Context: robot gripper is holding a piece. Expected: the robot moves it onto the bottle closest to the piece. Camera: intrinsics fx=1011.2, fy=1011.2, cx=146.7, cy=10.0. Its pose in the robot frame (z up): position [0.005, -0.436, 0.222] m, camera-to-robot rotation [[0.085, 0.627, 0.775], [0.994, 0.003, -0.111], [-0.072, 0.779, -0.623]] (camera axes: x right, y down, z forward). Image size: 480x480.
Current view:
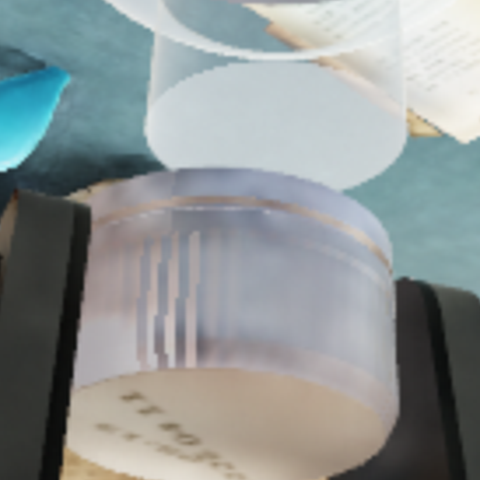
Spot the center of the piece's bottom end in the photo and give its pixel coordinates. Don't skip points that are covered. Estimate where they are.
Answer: (222, 256)
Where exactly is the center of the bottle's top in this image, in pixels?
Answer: (274, 136)
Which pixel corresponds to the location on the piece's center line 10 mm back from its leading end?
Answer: (221, 353)
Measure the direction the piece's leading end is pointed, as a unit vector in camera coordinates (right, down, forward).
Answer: [0.06, -0.75, 0.66]
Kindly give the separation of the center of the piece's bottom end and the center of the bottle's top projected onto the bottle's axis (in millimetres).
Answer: 8.0
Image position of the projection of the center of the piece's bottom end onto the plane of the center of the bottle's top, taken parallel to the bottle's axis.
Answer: (224, 185)
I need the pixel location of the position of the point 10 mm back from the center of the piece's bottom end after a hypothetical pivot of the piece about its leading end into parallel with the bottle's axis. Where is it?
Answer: (219, 355)
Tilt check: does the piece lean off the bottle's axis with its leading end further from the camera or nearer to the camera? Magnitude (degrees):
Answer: 3° further
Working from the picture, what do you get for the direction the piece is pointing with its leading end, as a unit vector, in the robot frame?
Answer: [0.05, -0.02, -1.00]
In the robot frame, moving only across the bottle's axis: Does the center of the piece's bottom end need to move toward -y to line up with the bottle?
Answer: no
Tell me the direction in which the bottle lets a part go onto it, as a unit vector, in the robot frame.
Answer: [0.00, 0.00, -1.00]
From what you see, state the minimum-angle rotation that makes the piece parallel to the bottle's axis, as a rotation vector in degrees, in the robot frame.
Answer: [1, 3, 0]
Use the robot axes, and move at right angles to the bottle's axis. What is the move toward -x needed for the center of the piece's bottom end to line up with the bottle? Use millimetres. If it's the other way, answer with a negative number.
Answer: +9.8
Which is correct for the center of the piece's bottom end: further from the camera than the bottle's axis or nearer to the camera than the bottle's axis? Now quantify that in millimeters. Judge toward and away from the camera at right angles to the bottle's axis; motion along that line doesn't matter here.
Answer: 9.9 mm further
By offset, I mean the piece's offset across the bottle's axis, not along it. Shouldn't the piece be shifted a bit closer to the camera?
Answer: Yes
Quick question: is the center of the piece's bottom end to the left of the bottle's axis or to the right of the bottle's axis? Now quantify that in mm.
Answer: 5.0 mm left
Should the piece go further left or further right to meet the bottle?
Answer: right
